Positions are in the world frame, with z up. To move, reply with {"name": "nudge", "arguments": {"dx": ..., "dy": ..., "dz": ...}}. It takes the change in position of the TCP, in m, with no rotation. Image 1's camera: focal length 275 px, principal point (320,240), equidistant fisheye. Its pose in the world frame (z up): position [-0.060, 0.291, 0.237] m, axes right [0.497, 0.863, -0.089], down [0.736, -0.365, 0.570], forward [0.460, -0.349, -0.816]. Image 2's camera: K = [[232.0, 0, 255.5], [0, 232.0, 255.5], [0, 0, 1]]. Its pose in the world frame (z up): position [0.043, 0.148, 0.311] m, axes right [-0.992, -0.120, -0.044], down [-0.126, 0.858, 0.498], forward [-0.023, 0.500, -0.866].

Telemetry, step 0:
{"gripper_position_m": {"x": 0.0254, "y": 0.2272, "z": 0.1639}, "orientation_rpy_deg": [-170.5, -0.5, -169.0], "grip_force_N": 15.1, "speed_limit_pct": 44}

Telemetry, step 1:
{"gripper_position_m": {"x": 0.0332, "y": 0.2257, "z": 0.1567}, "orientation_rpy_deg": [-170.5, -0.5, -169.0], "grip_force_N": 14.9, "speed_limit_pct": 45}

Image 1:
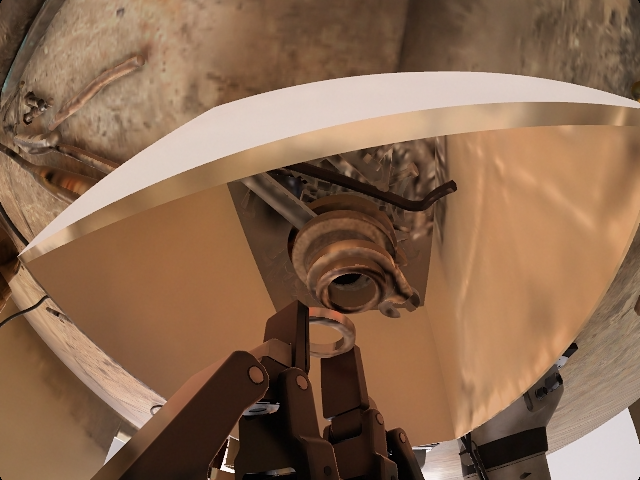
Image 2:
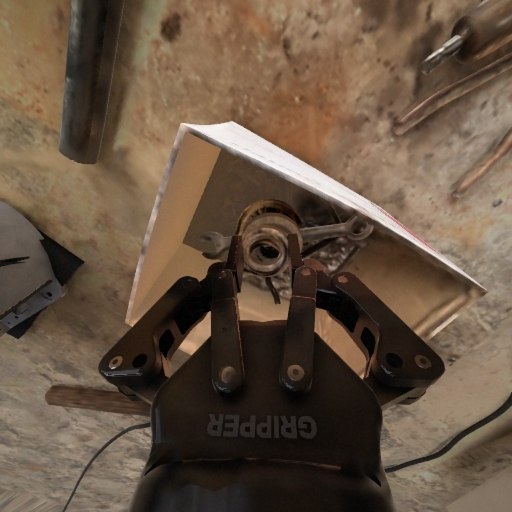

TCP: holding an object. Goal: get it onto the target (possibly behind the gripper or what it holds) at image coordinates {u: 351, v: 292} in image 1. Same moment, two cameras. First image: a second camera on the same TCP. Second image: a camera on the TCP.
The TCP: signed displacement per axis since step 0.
{"x": 0.0078, "y": -0.0015, "z": -0.0072}

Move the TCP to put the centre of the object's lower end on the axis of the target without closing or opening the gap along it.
{"name": "nudge", "arguments": {"dx": -0.0026, "dy": 0.0190, "dz": 0.0000}}

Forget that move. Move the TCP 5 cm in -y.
{"name": "nudge", "arguments": {"dx": 0.0000, "dy": -0.0500, "dz": 0.0000}}
